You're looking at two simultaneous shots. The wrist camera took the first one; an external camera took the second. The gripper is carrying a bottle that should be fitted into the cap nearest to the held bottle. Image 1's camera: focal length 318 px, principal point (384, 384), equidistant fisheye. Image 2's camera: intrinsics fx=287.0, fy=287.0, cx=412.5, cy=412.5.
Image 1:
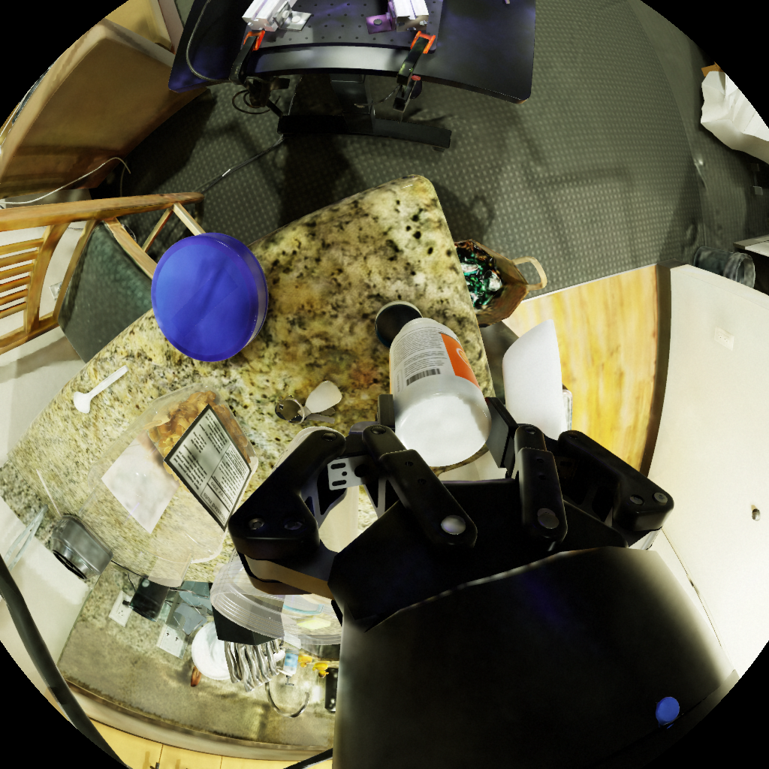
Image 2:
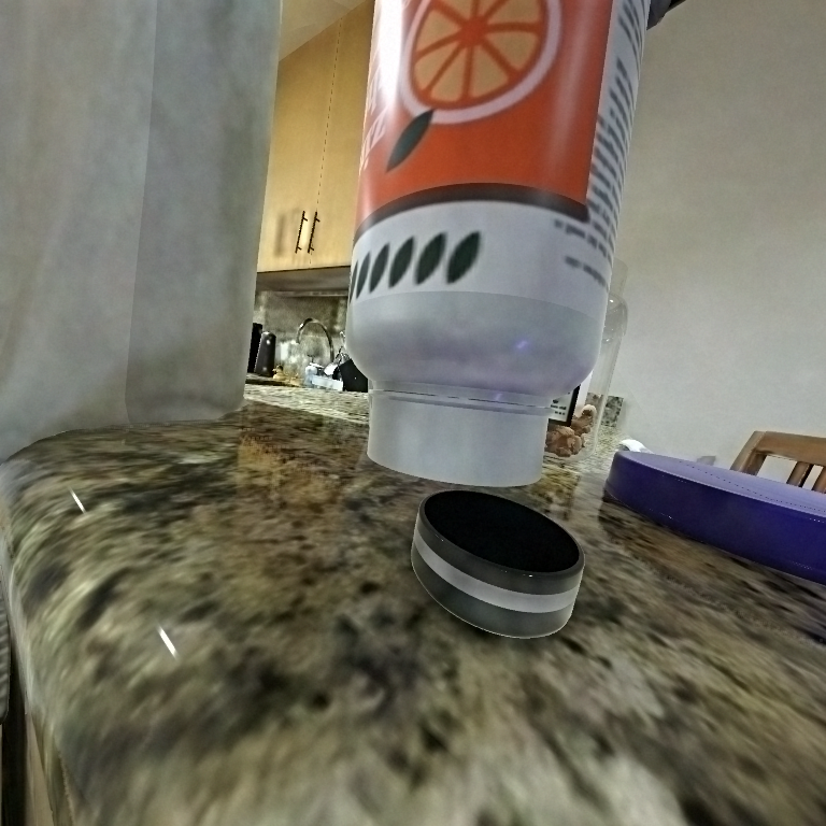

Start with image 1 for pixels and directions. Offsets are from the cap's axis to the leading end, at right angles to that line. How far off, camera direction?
7 mm too far from the camera.
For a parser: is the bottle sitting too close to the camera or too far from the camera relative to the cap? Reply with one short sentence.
It is too far from the camera.
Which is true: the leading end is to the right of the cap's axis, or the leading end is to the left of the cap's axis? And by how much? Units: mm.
Right, 16 mm
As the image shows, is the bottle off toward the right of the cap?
Yes
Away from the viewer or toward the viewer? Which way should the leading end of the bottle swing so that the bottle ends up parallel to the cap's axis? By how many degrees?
Away, 5 degrees
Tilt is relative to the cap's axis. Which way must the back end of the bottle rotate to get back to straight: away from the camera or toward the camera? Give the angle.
Toward the camera, 5°
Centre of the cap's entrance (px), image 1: (399, 328)
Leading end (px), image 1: (422, 340)
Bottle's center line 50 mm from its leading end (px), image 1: (430, 375)
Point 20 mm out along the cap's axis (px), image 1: (400, 337)
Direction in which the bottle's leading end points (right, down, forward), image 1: [0.00, -0.56, 0.83]
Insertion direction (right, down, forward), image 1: [0.02, -0.48, 0.88]
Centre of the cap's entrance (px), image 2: (496, 521)
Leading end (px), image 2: (450, 459)
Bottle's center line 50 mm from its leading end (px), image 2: (477, 227)
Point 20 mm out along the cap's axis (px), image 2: (513, 445)
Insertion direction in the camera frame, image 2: [-0.17, 0.98, 0.12]
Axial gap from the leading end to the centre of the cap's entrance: 16 mm
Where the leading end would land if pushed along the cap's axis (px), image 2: (437, 525)
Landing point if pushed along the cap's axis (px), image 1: (420, 333)
